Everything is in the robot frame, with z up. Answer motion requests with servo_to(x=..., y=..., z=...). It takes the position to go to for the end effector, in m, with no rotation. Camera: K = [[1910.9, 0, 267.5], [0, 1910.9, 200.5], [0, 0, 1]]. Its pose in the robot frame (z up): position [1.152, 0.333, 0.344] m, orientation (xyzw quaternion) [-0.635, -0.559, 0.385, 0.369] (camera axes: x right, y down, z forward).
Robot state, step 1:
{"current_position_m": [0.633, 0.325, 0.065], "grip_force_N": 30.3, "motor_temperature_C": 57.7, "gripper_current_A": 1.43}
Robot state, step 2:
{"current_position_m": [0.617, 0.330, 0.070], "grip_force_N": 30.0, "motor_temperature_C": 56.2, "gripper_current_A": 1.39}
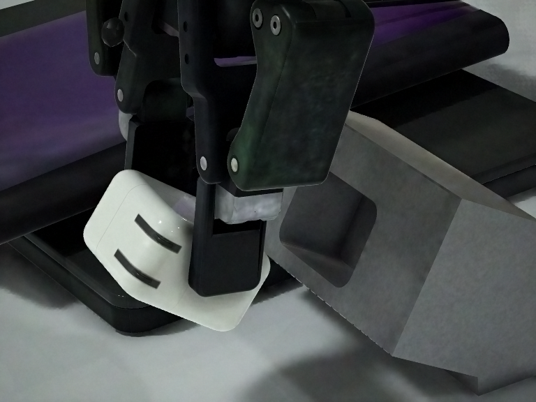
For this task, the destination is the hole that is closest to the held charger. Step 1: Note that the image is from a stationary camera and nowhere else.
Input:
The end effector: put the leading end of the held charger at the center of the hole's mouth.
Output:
servo_to(x=0.590, y=0.364, z=0.071)
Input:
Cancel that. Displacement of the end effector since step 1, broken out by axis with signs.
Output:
[-0.016, 0.005, 0.005]
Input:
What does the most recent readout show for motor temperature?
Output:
56.2 C
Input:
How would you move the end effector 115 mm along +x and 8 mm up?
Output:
servo_to(x=0.732, y=0.330, z=0.078)
